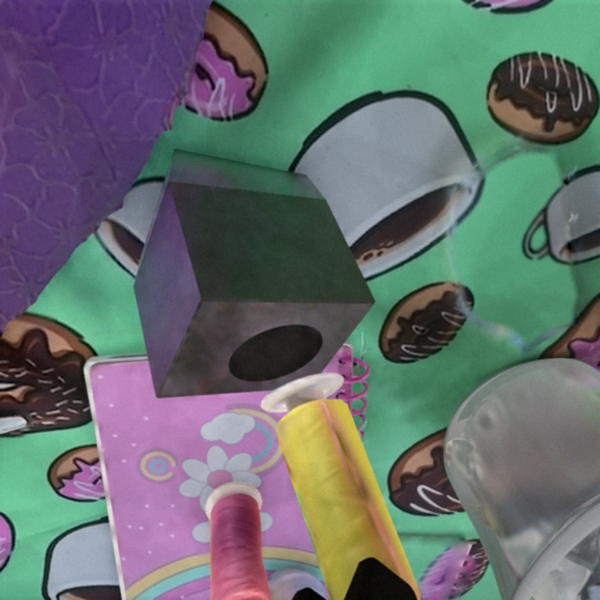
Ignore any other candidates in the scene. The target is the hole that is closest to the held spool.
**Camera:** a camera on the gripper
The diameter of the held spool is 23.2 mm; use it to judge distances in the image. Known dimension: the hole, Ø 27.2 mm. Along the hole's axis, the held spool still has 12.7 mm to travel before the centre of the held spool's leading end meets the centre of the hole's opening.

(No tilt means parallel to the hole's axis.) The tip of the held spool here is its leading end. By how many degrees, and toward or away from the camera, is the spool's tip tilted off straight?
8 degrees, toward the camera.
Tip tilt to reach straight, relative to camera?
8° away from the camera.
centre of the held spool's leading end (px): (301, 390)
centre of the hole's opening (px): (276, 354)
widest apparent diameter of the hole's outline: 99 px
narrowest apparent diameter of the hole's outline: 49 px
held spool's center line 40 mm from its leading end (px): (356, 545)
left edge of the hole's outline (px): (229, 371)
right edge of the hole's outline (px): (323, 337)
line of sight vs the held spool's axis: 73°
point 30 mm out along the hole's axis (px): (311, 454)
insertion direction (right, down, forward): [-0.31, -0.78, 0.55]
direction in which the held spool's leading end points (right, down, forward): [-0.32, -0.84, 0.43]
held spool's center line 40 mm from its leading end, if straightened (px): (356, 542)
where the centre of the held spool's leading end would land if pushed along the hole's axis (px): (287, 351)
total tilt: 8°
